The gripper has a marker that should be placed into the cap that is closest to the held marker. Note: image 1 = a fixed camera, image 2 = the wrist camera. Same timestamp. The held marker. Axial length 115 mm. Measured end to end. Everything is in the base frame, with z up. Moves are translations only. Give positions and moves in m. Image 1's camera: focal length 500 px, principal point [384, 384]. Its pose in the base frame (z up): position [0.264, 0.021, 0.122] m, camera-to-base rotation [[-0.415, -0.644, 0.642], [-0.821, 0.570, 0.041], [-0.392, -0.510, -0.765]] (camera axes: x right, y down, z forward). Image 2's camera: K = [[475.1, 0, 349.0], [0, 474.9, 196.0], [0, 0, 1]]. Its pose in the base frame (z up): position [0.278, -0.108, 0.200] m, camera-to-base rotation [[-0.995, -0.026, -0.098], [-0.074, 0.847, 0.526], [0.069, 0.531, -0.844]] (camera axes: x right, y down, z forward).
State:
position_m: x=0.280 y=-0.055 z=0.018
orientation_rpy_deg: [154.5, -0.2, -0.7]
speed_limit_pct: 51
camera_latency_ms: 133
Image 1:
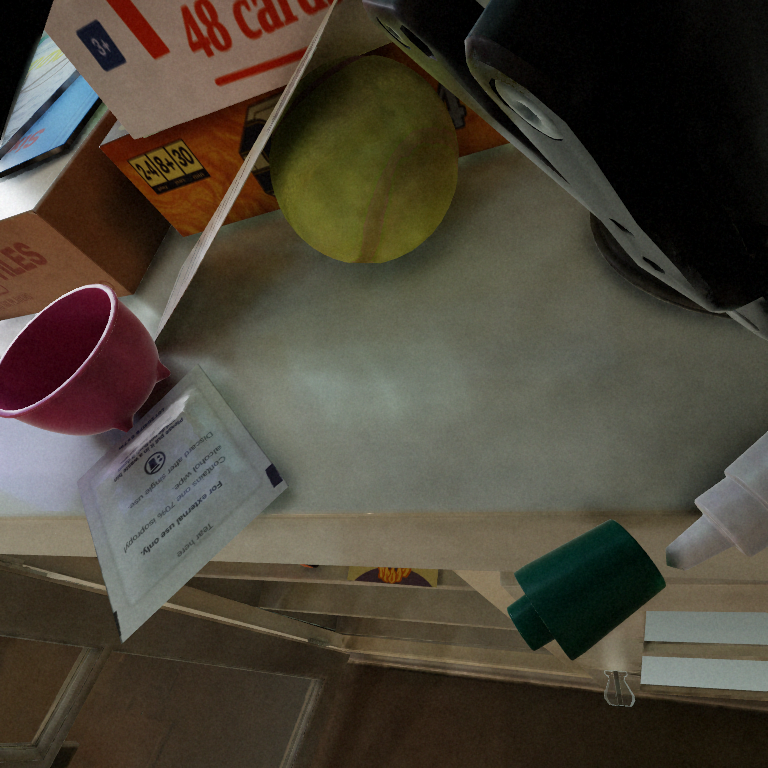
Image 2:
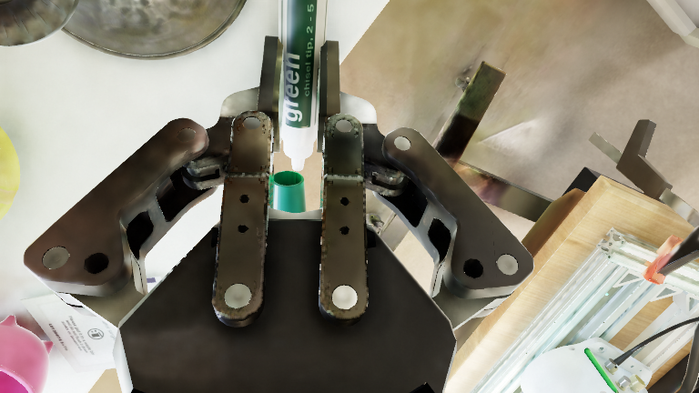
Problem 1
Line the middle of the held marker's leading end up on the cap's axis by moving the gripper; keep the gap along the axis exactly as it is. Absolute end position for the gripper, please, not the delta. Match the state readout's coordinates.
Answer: x=0.284 y=-0.055 z=0.020

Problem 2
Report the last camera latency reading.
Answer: 133 ms
